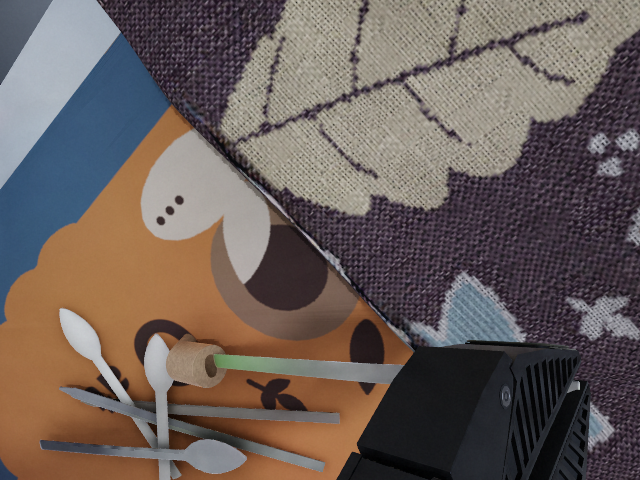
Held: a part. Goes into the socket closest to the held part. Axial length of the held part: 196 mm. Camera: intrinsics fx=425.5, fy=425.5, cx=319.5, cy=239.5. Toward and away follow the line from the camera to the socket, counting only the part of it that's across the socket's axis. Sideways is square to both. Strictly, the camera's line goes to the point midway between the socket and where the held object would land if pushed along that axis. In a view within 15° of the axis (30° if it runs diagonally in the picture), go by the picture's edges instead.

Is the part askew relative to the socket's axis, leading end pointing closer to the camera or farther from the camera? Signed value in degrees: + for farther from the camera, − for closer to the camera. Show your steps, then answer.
Leading end at (215, 360)
50 mm back along its center line: (268, 364)
If it were straight, that would be at (270, 369)
The difference has a component of 2.7 px closer to the camera
At about 1.38 px/mm, that's 2.7 / 1.38 = 2.0 mm
Its tail end leans asin(2.0 / 50) = 2° that way, so its leading end points farther from the camera
Final answer: 2
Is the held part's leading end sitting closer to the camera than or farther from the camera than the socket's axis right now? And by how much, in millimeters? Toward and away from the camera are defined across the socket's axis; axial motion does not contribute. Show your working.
Leading end at (215, 360), socket at (210, 366)
Gap along the axis ≈ 6.6 mm
Pushed straight in, it lands at (209, 359)
Its miss has a component of 2.7 px closer to the camera
Scale that way ≈ 1.34 px/mm
Offset = 2.7 / 1.34 = 2.0 mm
Final answer: Closer, 2.0 mm
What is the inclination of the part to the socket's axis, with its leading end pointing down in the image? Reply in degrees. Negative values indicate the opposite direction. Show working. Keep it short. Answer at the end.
Leading end at (215, 360)
50 mm back along its center line: (268, 364)
If it were straight, that would be at (270, 369)
The difference has a component of 5.0 px up in the image
At about 1.96 px/mm, that's 5.0 / 1.96 = 2.6 mm
Its tail end leans asin(2.6 / 50) = 3° that way, so its leading end points down in the image
Final answer: 3
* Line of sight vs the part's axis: 33°
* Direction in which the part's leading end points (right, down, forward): [-0.73, 0.15, 0.67]
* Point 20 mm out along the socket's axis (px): (230, 369)
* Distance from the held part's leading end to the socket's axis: 4.2 mm
